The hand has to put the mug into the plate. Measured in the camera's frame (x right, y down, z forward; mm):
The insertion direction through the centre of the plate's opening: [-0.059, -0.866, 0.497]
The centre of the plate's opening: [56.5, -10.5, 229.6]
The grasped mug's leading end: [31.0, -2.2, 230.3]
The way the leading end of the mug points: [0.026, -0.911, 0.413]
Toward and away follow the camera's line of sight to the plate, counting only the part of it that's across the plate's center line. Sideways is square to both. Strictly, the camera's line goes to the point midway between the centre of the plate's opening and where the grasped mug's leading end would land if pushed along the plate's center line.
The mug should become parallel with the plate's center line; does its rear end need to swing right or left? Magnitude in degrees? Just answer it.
6° right
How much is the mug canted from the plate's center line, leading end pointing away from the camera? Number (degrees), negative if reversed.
-4
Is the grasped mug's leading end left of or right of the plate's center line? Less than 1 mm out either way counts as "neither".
left
